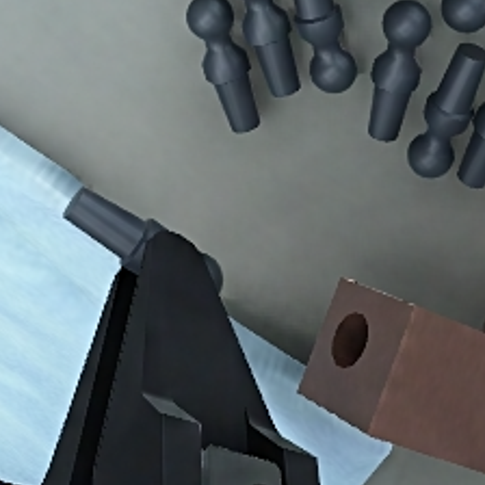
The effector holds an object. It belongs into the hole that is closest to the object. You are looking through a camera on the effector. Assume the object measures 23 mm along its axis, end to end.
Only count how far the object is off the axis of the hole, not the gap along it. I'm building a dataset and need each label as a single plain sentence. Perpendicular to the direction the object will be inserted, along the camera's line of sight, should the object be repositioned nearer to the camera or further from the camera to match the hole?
It should be repositioned further from the camera.

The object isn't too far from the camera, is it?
No, it isn't.

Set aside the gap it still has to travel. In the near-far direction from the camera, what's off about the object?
It's too near the camera.

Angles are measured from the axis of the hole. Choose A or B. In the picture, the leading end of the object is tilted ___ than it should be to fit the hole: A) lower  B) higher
A

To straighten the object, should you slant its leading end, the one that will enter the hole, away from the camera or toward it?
away

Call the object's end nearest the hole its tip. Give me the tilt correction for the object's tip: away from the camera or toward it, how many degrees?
Away from the camera, 10°

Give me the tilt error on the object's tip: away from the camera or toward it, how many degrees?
Toward the camera, 10°
